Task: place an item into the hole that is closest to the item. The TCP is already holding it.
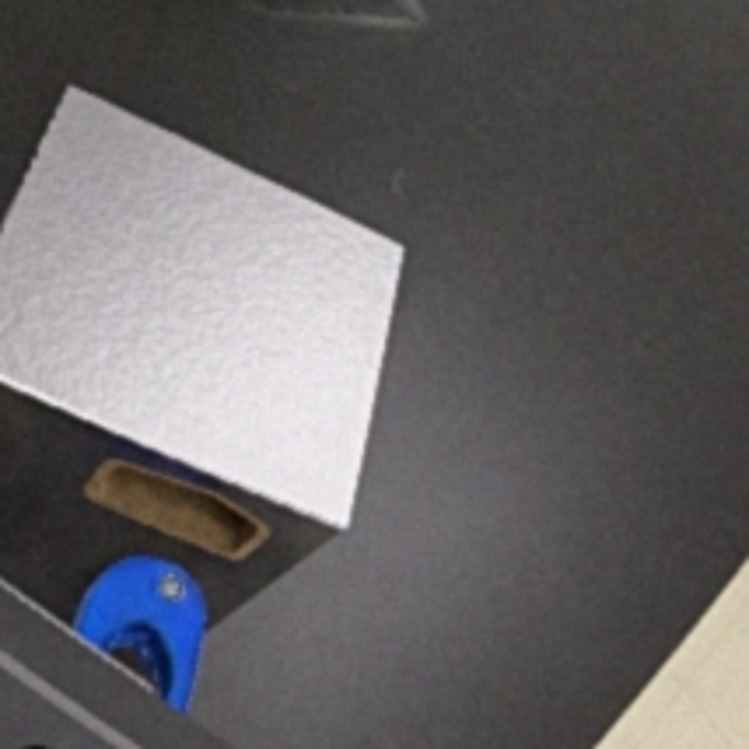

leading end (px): (159, 569)
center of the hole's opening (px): (179, 508)
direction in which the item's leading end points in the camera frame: [0.23, -0.72, 0.66]
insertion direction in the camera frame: [0.23, -0.76, 0.61]
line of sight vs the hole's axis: 62.1°
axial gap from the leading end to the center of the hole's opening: 10.6 mm
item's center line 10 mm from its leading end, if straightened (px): (142, 629)
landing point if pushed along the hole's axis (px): (177, 508)
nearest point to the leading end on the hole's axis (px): (161, 570)
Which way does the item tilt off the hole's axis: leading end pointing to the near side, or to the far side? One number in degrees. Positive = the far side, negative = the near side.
+3.7
